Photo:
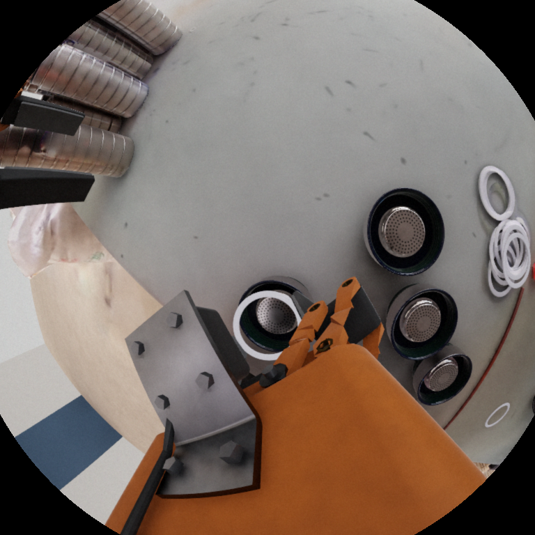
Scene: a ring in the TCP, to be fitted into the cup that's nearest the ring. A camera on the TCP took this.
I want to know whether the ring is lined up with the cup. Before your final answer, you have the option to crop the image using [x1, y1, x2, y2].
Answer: [210, 250, 340, 380]
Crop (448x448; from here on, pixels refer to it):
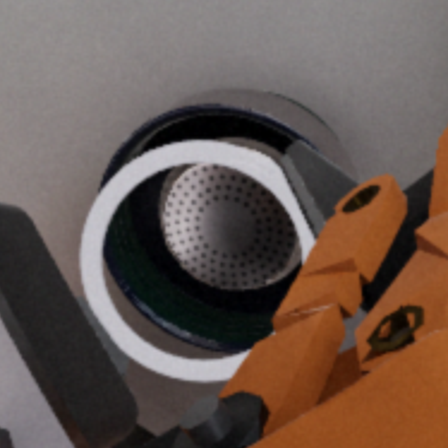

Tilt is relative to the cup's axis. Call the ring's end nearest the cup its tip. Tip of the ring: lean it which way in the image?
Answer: Right

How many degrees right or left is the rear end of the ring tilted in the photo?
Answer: 9.1° right.

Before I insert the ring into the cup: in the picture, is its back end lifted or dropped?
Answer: Lifted

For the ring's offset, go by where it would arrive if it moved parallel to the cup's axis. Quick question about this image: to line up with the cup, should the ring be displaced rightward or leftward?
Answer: It should be displaced rightward.

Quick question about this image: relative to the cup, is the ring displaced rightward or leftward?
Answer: It's displaced leftward.

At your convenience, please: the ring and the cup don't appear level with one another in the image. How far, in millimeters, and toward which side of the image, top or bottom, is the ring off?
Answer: Toward the bottom, 2.7 mm

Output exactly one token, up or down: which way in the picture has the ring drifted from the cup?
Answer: down
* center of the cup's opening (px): (221, 237)
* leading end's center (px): (200, 263)
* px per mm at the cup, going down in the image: 3.7
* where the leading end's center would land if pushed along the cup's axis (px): (212, 246)
